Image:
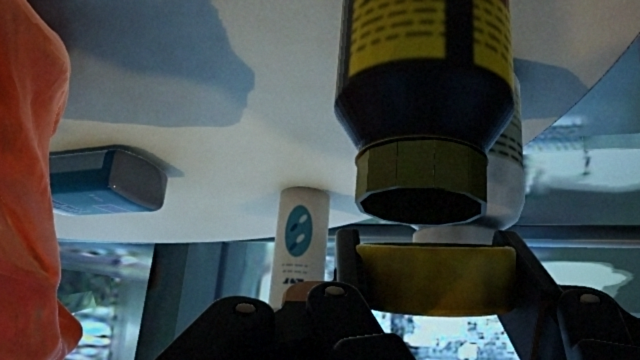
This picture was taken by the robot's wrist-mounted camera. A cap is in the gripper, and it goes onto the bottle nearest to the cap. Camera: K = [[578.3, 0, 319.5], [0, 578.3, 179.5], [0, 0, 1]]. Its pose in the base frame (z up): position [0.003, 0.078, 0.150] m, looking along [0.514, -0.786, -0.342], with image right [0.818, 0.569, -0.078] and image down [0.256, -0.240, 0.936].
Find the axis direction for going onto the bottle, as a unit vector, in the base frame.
[0.00, 0.00, -1.00]
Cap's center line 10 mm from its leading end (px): [432, 281]

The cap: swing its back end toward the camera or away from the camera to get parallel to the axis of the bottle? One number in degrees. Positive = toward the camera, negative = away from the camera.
16

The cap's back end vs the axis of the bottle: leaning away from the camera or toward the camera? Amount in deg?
16° away
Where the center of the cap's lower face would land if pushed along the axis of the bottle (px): [433, 207]

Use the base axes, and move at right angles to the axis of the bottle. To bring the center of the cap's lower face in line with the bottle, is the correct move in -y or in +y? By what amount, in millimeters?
4 mm -y
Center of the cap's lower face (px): [432, 243]

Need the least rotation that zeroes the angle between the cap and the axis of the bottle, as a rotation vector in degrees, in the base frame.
[-11, -11, 0]
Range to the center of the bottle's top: 16.2 cm
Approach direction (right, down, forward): [0.08, -0.94, 0.34]
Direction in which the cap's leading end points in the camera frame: [0.02, -1.00, 0.08]
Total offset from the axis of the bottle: 4 mm
